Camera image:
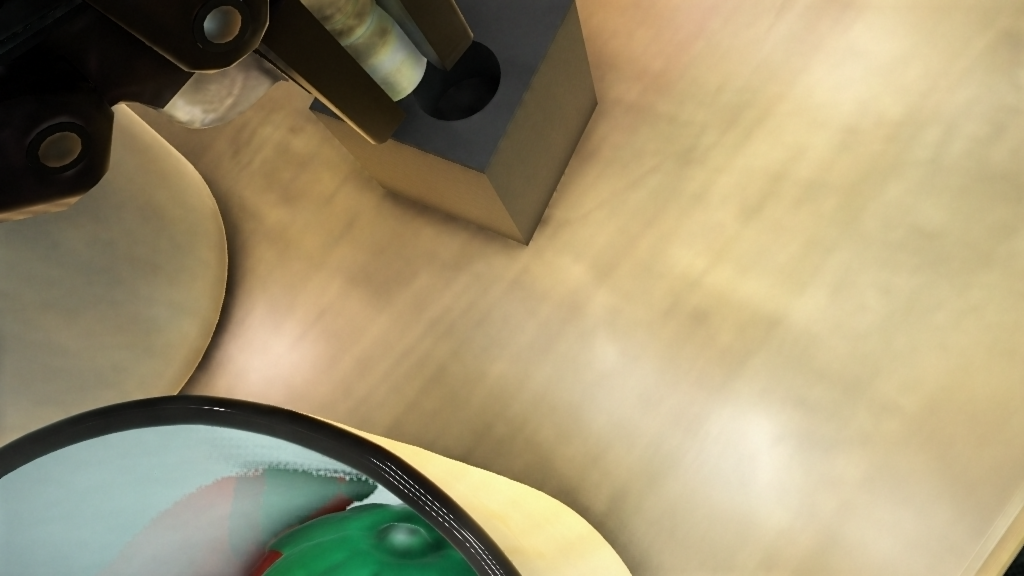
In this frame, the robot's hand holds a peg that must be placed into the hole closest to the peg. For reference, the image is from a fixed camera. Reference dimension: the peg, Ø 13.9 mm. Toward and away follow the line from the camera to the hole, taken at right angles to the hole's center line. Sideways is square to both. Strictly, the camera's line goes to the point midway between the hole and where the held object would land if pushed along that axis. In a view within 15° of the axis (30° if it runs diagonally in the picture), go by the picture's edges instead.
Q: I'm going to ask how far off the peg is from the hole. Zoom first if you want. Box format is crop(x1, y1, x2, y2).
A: crop(240, 0, 550, 310)
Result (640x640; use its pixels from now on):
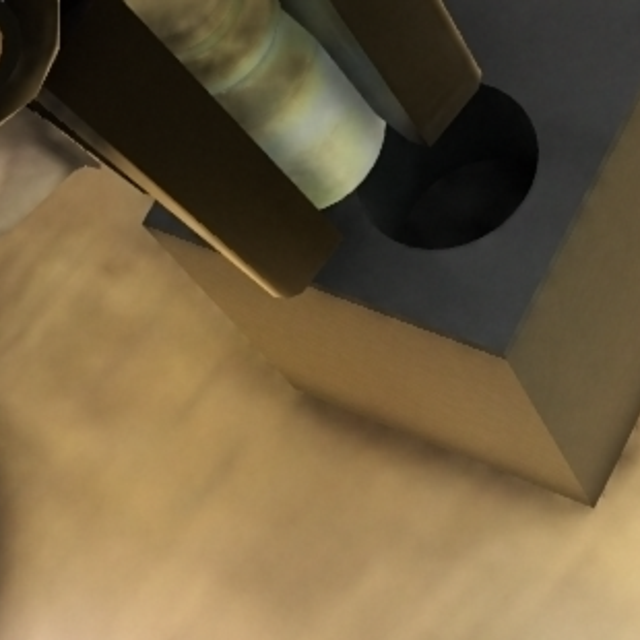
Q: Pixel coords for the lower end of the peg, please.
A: (312, 140)
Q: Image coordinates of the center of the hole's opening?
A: (446, 164)
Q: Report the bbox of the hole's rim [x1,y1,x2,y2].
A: [356, 81, 538, 249]
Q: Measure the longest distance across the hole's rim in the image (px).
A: 190 px
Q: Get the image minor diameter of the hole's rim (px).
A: 158 px
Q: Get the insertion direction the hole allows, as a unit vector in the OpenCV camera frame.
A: [0.22, 0.28, 0.93]
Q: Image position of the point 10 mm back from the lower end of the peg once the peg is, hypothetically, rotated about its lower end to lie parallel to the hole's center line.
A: (262, 65)
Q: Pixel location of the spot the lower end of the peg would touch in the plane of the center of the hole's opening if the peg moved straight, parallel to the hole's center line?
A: (354, 205)
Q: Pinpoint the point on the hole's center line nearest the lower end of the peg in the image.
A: (410, 96)
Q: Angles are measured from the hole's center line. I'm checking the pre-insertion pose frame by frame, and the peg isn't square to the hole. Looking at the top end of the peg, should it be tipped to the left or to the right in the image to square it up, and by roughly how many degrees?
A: To the right, about 6°
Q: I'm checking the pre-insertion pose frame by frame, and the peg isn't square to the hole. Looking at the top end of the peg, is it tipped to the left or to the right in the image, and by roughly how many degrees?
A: To the left, about 6°
